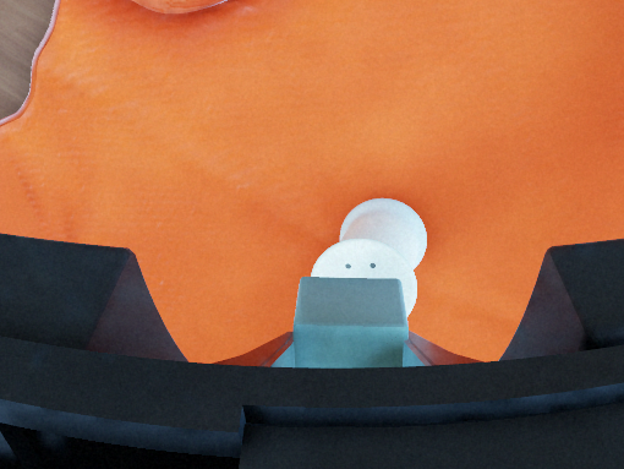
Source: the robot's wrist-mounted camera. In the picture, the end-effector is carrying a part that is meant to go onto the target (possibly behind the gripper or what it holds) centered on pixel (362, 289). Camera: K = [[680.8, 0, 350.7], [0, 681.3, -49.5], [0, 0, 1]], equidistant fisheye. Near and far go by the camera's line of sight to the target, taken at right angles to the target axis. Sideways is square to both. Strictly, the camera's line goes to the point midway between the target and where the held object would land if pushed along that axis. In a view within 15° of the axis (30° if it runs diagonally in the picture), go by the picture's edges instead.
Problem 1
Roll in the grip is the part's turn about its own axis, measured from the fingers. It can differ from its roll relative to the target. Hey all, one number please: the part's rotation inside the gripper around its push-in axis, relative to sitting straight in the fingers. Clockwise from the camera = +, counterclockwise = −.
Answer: 2°
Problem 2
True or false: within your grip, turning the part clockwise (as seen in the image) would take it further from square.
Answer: True
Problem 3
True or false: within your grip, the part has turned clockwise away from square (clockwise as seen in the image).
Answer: True
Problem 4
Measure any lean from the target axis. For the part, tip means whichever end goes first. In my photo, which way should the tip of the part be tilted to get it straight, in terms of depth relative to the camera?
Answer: Away from the camera
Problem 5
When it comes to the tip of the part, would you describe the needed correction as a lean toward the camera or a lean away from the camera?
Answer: Away
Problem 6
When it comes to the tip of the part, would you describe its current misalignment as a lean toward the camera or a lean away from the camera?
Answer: Toward
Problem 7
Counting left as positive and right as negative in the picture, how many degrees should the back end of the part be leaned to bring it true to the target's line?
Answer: 11°
